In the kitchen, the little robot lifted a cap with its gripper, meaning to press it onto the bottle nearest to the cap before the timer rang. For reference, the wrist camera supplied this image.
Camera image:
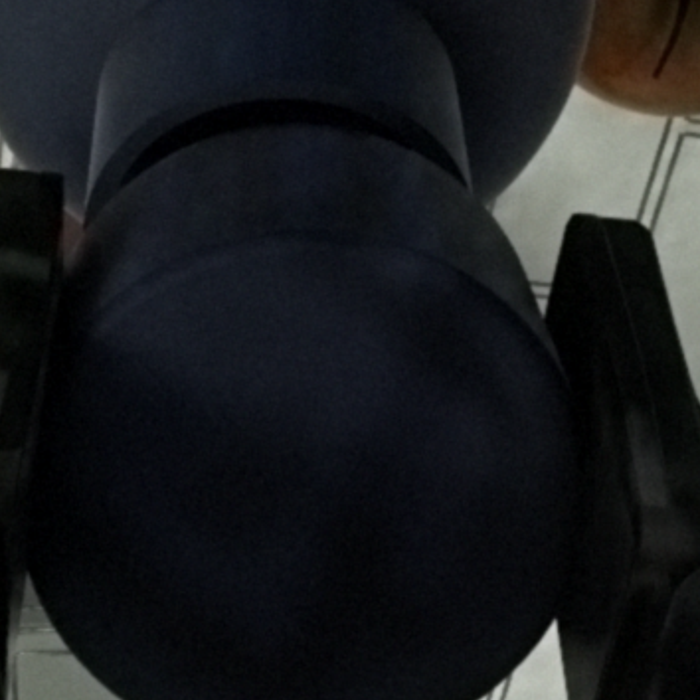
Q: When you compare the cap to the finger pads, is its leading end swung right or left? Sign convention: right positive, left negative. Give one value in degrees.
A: 0
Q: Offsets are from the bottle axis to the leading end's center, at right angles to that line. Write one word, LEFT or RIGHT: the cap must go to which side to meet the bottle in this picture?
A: LEFT
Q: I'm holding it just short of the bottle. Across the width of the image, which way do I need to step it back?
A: To the left.
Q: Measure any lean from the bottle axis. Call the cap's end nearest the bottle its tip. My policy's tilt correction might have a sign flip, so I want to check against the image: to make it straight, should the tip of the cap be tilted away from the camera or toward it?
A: The tip should be tilted toward the camera.
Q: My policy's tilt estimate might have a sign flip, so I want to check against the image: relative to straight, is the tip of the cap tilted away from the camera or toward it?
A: The tip is tilted away from the camera.
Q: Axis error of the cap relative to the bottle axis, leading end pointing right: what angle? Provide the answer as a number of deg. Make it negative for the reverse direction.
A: -1
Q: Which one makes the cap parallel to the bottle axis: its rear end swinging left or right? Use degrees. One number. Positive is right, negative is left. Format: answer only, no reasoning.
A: -1
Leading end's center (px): (292, 354)
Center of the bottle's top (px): (280, 243)
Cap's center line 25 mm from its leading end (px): (304, 493)
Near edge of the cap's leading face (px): (284, 119)
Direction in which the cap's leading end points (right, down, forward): [-0.02, -0.24, 0.97]
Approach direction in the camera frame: [-0.01, -0.53, 0.85]
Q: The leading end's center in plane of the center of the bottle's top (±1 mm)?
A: No
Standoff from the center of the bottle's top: 15 mm
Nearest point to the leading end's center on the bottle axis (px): (282, 350)
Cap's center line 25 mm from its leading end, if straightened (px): (299, 579)
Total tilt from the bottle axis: 18°
